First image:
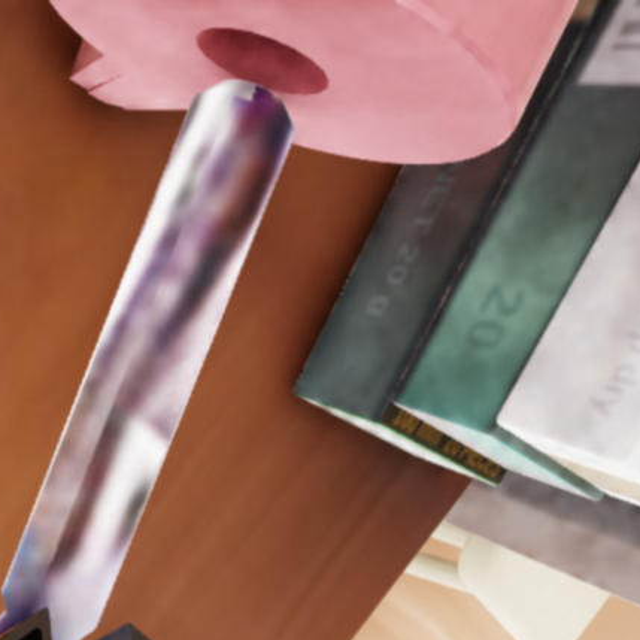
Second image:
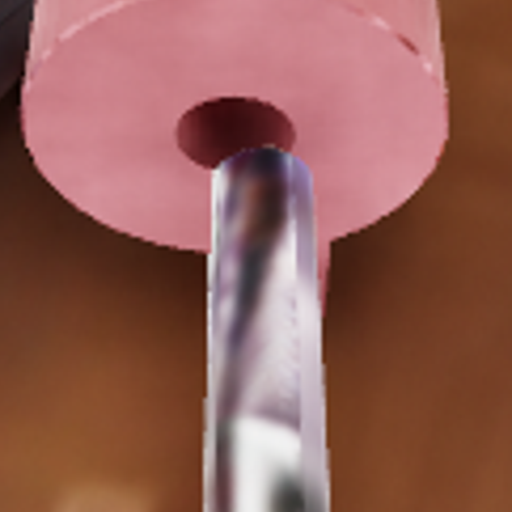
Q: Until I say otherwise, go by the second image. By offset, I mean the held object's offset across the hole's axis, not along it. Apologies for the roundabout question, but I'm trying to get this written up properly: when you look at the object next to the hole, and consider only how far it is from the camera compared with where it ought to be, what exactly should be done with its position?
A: Move it closer to the camera
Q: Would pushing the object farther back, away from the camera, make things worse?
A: Yes
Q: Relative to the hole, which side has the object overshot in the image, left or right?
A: Right
